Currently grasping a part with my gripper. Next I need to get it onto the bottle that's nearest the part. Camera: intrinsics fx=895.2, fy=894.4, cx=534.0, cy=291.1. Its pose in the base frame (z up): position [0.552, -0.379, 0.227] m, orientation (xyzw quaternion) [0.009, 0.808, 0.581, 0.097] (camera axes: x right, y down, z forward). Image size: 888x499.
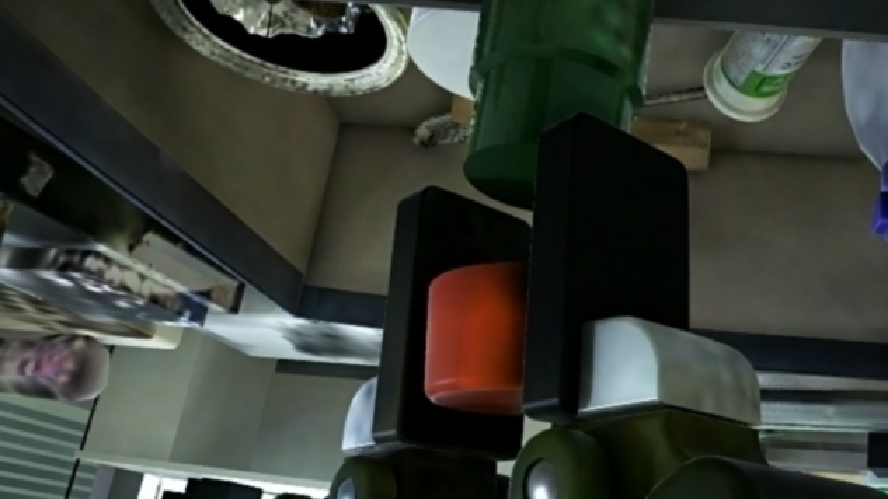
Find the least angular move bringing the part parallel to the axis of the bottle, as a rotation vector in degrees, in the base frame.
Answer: [3, 7, 0]

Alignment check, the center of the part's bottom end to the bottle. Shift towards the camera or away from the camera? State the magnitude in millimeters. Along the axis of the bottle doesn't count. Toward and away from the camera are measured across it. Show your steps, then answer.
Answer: Leading end at (525, 290), bottle at (542, 182)
Gap along the axis ≈ 16.3 mm
Pushed straight on, it lands at (543, 181)
Its miss has a component of 1.1 px towards the camera
Scale that way ≈ 3.0 px/mm
Offset = 1.1 / 3.0 = 0.4 mm
=> 0.4 mm away

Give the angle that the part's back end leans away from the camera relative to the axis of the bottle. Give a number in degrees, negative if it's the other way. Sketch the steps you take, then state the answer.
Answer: If it were straight, the part would be seen about 72° from end-on
It's seen about 74° from end-on
Its back end leans 74 - 72 = 2° away from the camera, so its leading end points towards the camera
=> +2

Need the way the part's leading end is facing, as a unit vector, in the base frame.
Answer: [0.12, -0.05, -0.99]

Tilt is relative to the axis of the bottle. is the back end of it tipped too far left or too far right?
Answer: right
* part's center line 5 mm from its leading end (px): (525, 326)
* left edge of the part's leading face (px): (429, 287)
